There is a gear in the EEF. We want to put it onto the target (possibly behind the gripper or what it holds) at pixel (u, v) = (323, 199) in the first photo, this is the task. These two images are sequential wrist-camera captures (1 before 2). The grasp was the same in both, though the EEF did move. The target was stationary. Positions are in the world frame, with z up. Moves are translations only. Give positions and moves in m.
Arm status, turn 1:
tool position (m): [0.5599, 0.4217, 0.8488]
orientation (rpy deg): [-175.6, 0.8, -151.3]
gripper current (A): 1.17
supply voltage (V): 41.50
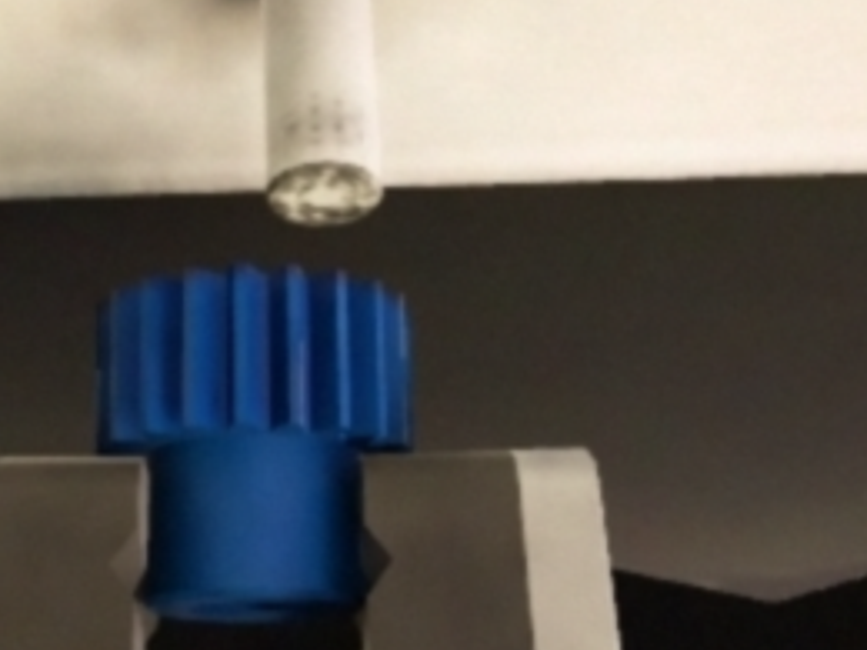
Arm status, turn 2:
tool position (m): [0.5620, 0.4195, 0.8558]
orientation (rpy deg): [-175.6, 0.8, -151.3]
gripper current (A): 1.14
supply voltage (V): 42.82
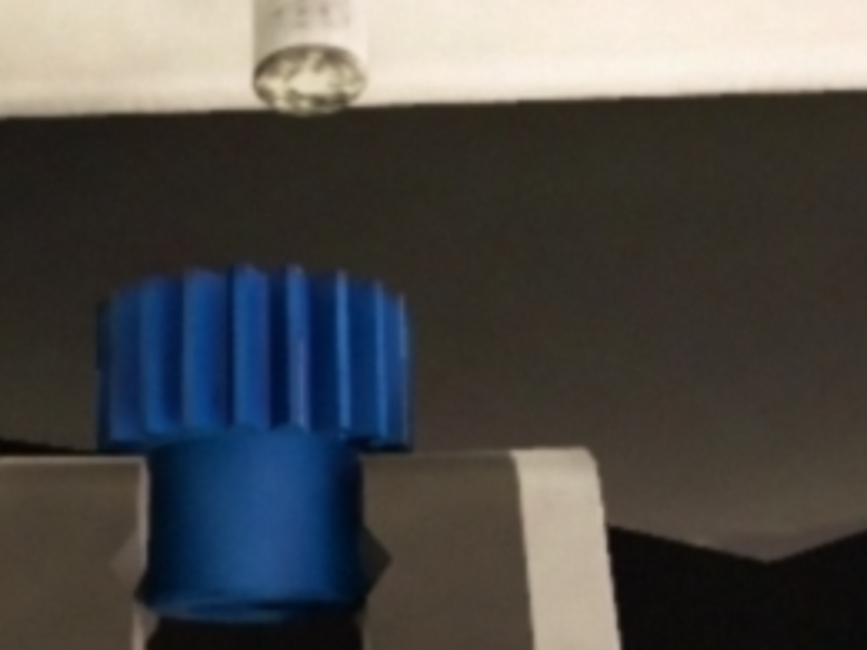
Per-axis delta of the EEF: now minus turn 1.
[0.0021, -0.0022, 0.0070]

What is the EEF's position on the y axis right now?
0.4195
